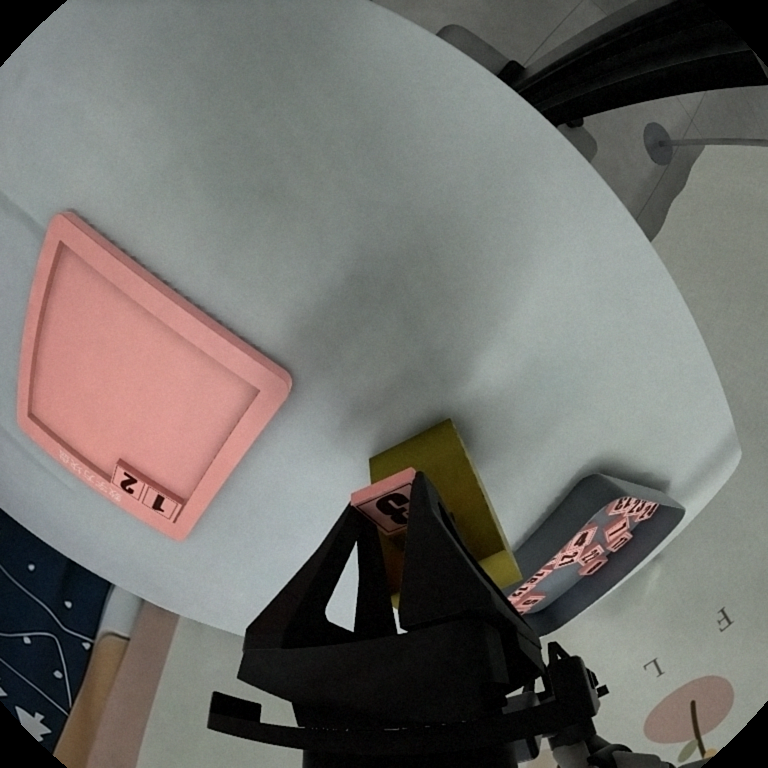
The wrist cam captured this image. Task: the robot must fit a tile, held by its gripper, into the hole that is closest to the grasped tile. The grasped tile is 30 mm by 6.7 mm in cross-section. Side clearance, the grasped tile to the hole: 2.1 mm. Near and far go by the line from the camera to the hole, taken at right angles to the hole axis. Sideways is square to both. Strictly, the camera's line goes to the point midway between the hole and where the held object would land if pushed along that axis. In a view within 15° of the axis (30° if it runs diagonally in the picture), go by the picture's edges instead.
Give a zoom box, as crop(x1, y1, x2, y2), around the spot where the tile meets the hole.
crop(370, 450, 490, 570)
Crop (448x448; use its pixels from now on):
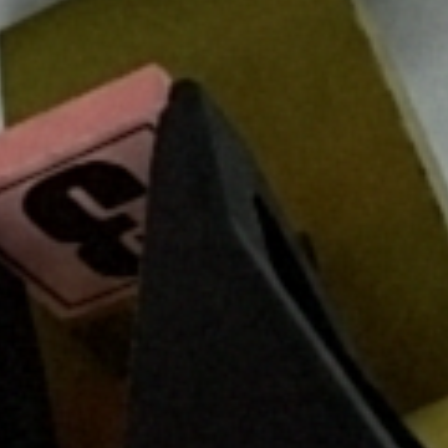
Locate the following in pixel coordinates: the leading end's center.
(166, 259)
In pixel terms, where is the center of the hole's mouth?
(192, 315)
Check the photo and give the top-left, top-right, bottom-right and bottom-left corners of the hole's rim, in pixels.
(68, 330), (307, 228), (327, 295), (76, 398)
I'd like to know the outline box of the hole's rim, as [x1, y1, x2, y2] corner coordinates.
[68, 228, 327, 398]
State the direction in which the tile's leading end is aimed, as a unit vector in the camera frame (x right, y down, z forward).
[0.52, 0.69, 0.50]
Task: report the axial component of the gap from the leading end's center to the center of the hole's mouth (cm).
0.69
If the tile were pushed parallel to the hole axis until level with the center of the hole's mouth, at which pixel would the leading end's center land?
(189, 285)
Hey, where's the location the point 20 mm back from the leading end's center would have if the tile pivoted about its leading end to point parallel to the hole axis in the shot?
(89, 170)
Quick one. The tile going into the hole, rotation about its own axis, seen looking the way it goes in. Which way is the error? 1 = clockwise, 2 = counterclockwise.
1
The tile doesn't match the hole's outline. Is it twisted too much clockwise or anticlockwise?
clockwise
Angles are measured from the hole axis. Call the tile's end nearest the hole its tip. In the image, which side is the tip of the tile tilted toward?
Right
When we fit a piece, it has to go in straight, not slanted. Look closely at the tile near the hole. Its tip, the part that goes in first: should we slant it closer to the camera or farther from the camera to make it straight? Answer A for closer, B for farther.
A
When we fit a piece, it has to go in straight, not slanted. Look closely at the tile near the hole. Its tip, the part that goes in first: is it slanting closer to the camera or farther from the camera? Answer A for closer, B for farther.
B
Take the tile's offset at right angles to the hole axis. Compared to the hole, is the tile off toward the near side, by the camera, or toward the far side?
Toward the far side, 4.1 mm.
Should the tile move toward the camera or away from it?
toward
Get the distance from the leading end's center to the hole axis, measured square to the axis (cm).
0.47
